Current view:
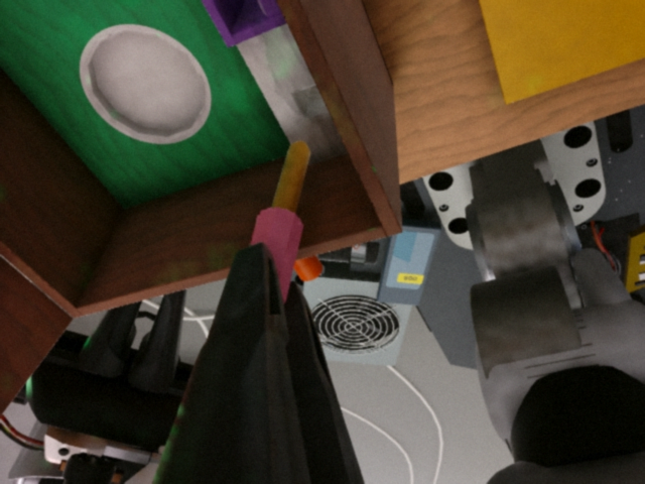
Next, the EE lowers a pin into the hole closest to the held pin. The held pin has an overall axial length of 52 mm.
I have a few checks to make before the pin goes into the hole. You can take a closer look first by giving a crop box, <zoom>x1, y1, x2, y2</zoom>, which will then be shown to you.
<zoom>210, 40, 410, 240</zoom>
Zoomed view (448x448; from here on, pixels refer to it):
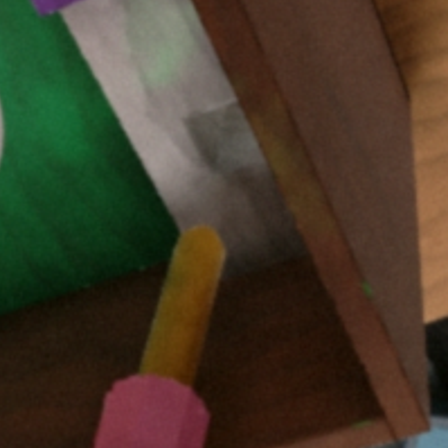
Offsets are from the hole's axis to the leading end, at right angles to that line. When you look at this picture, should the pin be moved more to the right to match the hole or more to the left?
right
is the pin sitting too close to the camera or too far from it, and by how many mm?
too far from the camera, 9.5 mm
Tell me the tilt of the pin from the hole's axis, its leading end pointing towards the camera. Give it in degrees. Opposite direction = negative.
+7.5
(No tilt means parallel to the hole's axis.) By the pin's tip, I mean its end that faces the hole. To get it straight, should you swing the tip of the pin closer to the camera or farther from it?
farther
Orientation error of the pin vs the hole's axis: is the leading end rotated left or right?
right
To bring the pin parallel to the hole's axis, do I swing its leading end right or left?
left
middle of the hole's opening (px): [229, 136]
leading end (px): [204, 233]
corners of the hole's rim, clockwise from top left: [185, 119], [246, 96], [272, 153], [213, 174]
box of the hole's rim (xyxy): [185, 96, 272, 174]
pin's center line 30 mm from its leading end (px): [156, 413]
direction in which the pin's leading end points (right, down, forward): [0.15, -0.77, 0.62]
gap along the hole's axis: 7.8 mm
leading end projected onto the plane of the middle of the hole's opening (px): [210, 199]
